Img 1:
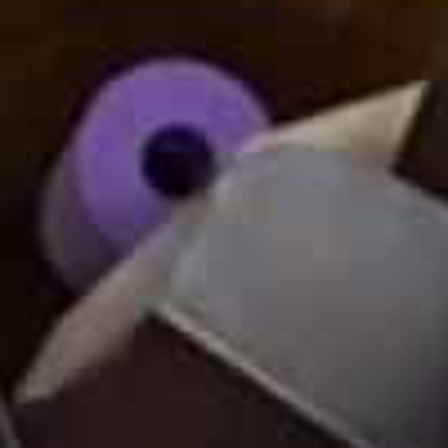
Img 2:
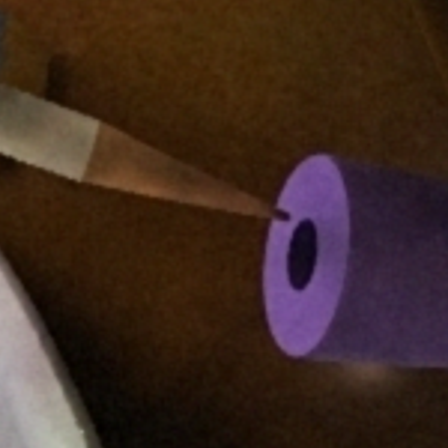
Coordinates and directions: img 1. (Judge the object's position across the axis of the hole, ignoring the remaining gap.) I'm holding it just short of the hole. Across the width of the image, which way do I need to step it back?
To the left.

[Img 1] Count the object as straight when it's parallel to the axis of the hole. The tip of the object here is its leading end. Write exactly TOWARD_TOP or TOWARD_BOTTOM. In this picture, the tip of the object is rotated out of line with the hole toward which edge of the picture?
TOWARD_TOP

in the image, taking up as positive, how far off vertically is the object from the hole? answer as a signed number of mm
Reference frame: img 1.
-2.4 mm

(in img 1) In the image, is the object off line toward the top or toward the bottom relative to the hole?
Toward the bottom

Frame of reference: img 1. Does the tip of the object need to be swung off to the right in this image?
Yes.
